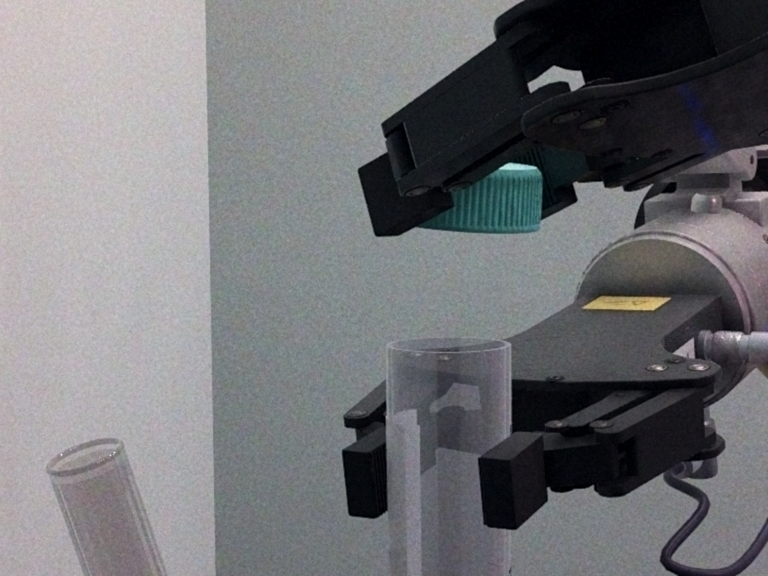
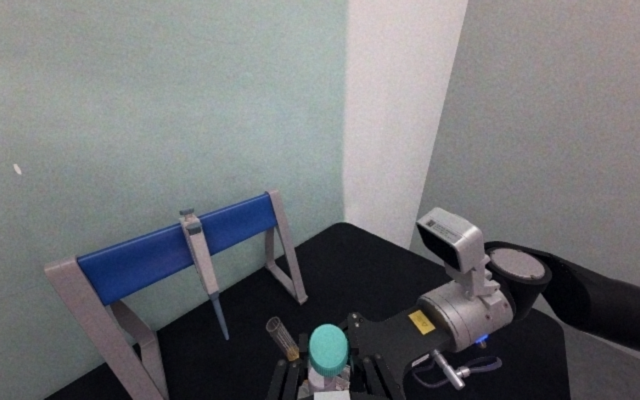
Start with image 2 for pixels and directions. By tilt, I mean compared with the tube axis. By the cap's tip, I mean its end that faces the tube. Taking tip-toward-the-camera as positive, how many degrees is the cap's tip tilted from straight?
-6 degrees
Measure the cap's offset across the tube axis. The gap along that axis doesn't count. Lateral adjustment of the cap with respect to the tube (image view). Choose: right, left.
Left
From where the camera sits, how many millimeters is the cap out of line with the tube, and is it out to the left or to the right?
6.4 mm, to the right
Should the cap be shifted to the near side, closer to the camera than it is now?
Yes
